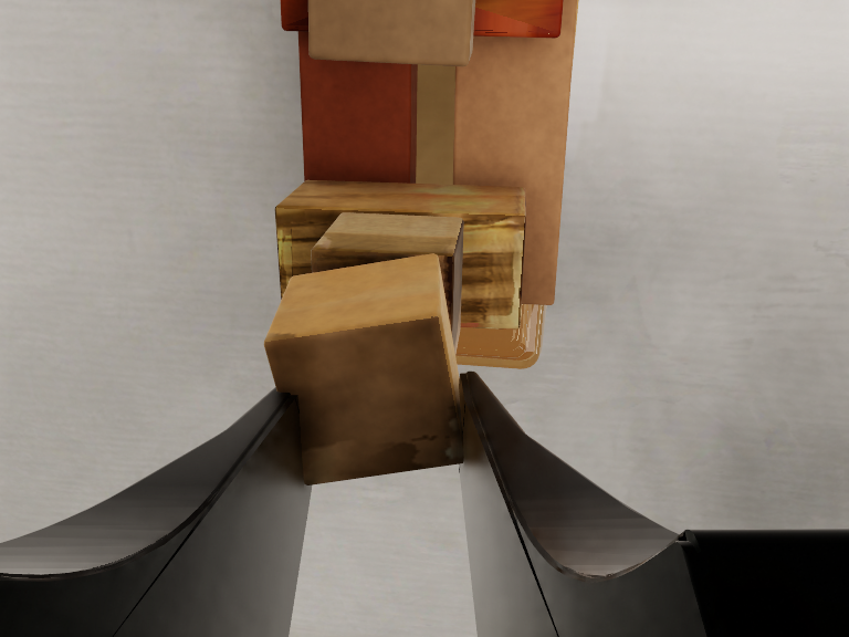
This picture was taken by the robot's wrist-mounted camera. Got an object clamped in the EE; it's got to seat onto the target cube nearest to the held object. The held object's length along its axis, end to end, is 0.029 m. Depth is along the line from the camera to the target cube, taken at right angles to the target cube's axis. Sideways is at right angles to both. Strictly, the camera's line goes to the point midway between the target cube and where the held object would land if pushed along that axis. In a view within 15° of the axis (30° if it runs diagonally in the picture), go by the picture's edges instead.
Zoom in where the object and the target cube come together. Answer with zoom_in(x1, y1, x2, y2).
zoom_in(210, 160, 520, 470)
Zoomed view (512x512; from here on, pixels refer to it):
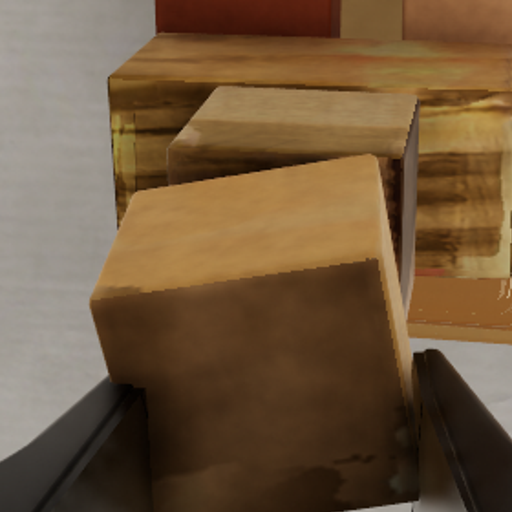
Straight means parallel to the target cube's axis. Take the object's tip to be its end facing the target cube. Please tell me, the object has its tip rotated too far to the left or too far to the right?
Too far to the left.
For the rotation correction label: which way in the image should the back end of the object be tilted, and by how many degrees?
Left, 7°
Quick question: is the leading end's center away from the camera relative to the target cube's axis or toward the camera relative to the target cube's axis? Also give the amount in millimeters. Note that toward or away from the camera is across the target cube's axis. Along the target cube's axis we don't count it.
away, 0.4 mm
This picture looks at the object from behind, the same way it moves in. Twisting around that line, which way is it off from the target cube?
Counterclockwise.
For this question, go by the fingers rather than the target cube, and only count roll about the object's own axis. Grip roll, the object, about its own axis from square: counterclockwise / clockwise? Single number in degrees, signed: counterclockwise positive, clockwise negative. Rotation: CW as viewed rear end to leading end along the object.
9
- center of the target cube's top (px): [284, 263]
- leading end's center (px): [276, 281]
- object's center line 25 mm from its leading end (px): [264, 385]
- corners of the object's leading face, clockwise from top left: [130, 189], [376, 149], [414, 367], [186, 401]
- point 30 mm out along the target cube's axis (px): [237, 374]
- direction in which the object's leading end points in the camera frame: [0.00, -0.42, 0.91]
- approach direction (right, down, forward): [0.11, -0.38, 0.92]
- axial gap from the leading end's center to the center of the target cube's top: 4.7 mm
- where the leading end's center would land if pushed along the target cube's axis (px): [283, 266]
